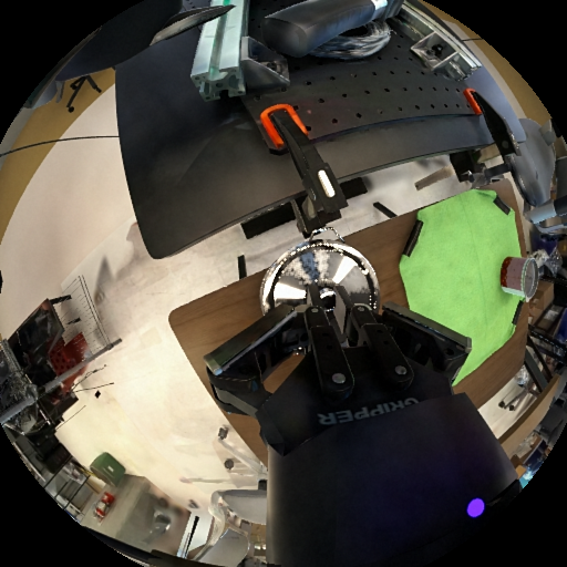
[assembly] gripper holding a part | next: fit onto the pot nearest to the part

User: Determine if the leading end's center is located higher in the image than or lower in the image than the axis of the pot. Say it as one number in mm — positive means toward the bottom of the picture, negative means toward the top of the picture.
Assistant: -7.6
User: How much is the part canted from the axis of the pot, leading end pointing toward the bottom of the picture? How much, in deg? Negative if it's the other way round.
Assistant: 11
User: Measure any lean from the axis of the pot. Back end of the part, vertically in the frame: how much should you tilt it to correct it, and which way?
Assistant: 11°, down
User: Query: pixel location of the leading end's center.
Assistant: (324, 299)
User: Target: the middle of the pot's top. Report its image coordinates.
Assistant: (309, 297)
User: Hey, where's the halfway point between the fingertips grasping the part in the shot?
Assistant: (324, 296)
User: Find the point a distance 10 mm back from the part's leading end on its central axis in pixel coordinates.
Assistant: (326, 299)
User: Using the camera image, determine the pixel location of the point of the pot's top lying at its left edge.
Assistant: (259, 297)
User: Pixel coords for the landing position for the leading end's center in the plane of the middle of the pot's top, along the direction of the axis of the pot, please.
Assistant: (316, 290)
